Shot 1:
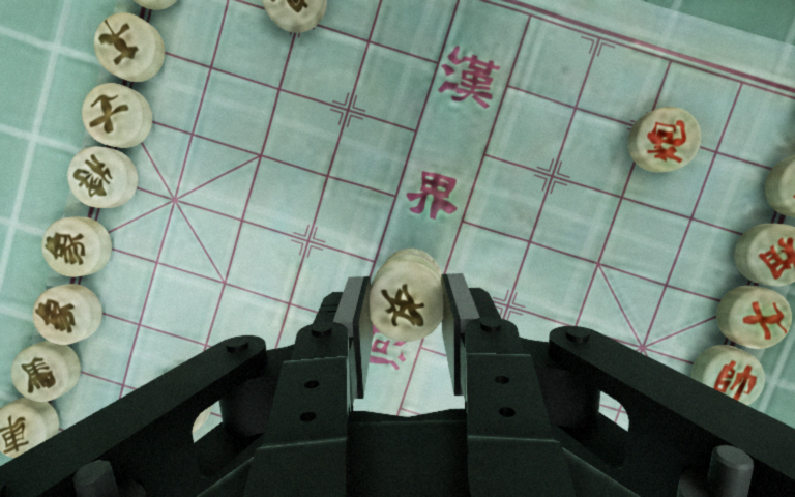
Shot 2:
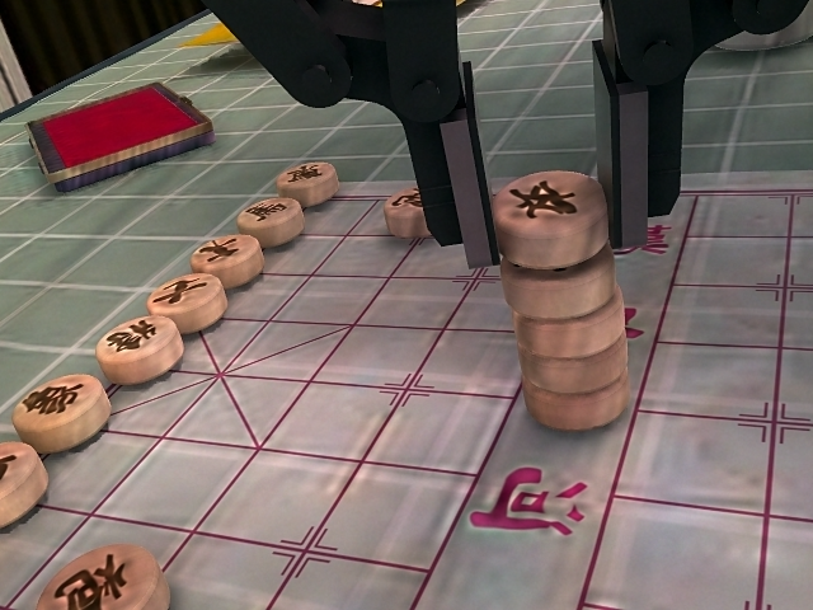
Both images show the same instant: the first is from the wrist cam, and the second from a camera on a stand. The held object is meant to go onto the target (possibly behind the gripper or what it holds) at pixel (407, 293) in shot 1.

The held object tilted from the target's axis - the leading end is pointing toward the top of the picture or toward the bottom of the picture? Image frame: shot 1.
Up
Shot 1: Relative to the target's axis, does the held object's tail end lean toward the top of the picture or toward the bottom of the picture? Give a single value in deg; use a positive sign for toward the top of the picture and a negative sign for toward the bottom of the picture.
-8
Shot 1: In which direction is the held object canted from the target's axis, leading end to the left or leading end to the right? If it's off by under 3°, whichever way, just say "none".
none
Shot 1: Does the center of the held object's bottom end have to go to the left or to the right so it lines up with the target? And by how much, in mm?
Right, 0.3 mm
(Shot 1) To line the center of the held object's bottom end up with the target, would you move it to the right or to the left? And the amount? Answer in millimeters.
Right, 0.3 mm
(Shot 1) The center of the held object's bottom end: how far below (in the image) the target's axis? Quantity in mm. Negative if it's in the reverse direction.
+0.2
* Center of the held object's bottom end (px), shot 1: (406, 296)
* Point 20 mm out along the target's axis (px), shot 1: (406, 305)
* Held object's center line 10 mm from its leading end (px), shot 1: (406, 306)
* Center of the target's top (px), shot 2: (555, 254)
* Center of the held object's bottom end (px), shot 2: (551, 237)
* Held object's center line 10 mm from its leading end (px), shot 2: (547, 198)
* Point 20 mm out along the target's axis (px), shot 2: (544, 171)
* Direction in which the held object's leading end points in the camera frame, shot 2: [0.18, 0.77, 0.61]
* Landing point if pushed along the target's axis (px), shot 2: (554, 255)
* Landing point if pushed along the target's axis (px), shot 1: (406, 293)
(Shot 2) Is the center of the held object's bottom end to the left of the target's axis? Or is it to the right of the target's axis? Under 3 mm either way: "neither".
neither
